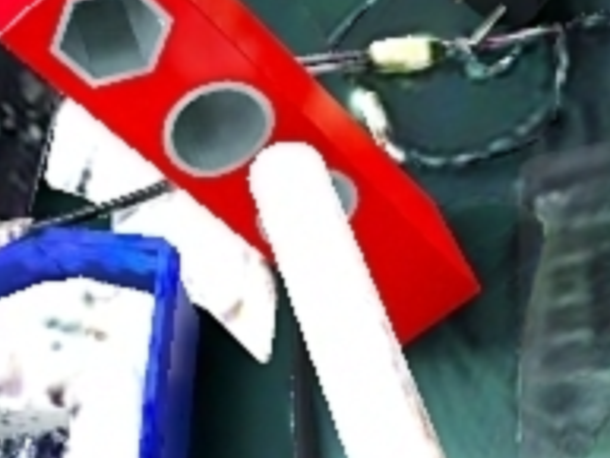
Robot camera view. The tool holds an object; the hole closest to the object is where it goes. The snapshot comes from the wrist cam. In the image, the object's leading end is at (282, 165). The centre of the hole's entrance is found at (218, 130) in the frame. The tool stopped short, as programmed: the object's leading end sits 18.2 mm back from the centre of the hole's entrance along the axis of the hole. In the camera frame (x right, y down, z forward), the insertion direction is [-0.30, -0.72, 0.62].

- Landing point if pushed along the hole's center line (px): (260, 116)
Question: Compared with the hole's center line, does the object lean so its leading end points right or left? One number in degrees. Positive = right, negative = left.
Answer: 1.7
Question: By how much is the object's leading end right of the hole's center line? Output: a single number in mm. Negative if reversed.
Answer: 10
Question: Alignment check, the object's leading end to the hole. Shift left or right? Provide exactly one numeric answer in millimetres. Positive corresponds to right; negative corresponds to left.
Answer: -10
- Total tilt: 2.0°
